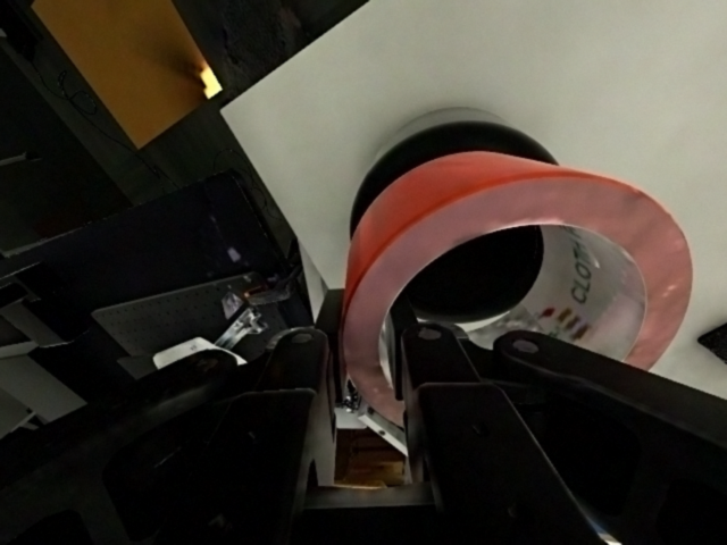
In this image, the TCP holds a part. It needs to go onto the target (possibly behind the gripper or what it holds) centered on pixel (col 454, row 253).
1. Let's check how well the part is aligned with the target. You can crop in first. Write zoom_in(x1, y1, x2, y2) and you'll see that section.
zoom_in(340, 30, 700, 390)
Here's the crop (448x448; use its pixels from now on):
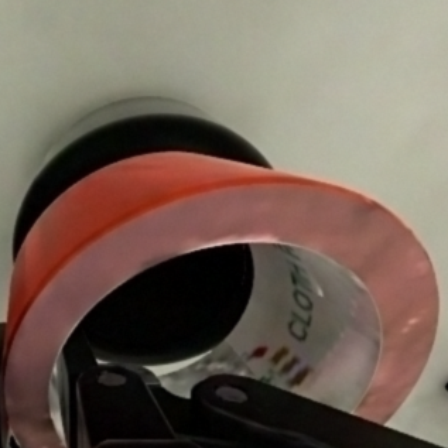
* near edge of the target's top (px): [127, 179]
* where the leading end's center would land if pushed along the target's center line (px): [142, 274]
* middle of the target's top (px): [143, 278]
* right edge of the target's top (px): [256, 259]
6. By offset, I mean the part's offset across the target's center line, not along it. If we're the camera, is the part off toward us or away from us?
toward us
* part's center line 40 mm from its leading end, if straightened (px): [158, 375]
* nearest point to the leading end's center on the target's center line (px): [147, 303]
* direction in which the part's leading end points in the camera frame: [-0.01, -0.48, 0.88]
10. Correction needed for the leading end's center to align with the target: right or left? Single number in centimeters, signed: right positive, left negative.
0.02
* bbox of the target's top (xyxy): [47, 176, 255, 354]
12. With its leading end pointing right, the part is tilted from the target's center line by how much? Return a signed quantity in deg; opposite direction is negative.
-12
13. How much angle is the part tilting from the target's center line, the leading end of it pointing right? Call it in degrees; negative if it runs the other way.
-12
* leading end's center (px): [146, 299]
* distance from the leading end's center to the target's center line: 0.20 cm
